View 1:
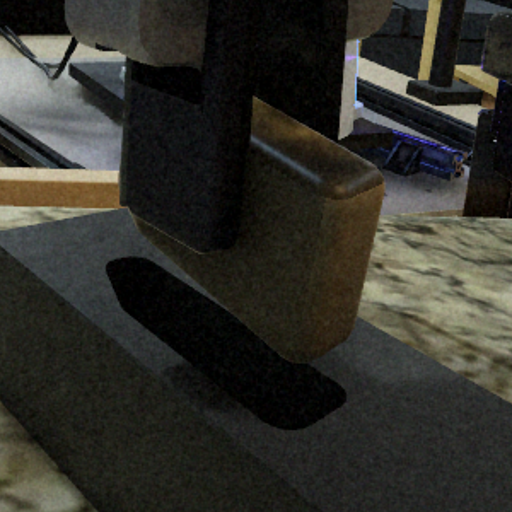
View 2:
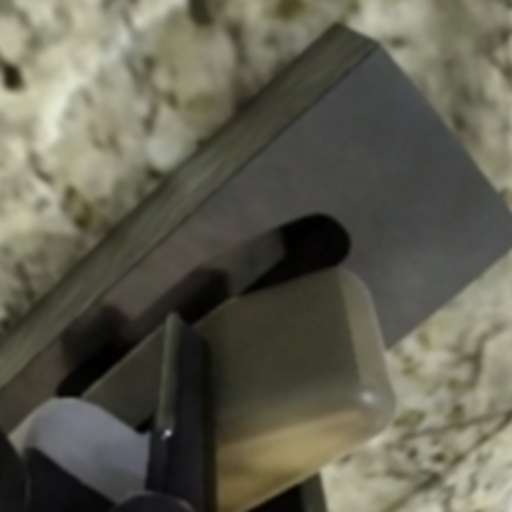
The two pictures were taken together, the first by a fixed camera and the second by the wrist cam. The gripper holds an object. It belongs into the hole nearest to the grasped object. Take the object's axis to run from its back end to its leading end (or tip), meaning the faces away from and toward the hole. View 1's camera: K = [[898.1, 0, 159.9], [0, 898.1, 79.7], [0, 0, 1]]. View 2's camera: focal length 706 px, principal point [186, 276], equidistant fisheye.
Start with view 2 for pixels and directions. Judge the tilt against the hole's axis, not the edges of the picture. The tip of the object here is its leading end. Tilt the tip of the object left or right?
Left
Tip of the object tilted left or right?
Right
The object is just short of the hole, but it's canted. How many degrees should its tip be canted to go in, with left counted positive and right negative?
+6°
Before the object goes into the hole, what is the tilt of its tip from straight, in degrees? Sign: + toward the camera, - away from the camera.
+4°
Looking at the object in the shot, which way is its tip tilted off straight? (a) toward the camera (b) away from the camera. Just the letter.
a
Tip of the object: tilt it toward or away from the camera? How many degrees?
Away, 4°
